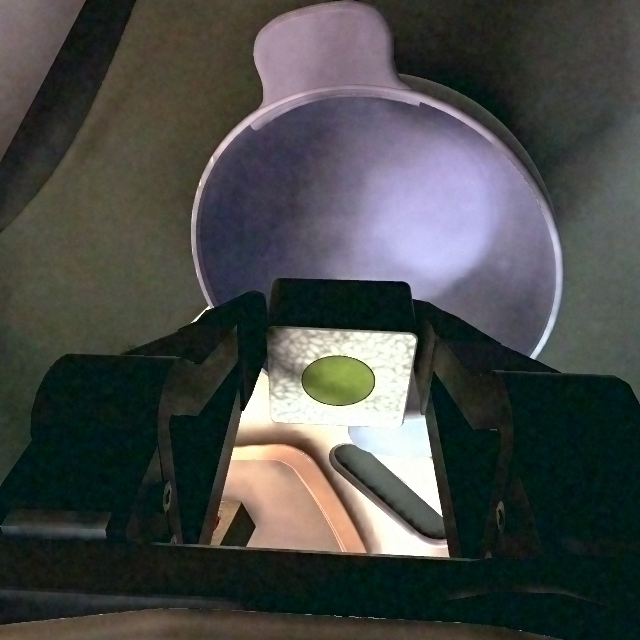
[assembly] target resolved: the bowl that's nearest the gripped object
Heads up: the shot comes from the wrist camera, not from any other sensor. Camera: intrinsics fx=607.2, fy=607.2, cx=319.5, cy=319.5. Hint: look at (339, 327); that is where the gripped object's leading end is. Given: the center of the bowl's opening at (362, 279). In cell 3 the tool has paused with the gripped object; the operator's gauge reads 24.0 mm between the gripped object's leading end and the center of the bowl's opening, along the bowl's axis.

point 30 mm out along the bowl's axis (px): (336, 332)
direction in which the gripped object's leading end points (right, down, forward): [0.04, -0.66, 0.75]
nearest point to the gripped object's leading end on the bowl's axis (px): (342, 320)
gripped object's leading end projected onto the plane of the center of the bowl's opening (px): (359, 285)
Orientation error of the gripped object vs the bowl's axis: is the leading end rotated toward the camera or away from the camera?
toward
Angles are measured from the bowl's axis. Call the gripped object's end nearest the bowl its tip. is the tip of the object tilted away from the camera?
no
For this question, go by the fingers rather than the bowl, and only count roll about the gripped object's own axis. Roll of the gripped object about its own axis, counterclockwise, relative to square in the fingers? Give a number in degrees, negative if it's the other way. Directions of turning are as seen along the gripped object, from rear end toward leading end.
-1
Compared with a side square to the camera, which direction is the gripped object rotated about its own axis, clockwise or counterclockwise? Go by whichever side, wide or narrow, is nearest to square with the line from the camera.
clockwise
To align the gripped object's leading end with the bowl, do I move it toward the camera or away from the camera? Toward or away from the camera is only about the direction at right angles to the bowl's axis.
toward
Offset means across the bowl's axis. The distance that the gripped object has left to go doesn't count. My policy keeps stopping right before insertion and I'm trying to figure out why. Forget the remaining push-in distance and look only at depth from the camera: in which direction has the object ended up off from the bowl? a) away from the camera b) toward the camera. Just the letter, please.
a
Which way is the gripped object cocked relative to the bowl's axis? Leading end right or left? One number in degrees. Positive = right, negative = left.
-16
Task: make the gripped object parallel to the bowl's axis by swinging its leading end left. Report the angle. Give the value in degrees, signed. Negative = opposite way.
-16
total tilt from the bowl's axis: 16 degrees
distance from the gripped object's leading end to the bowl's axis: 2.6 mm
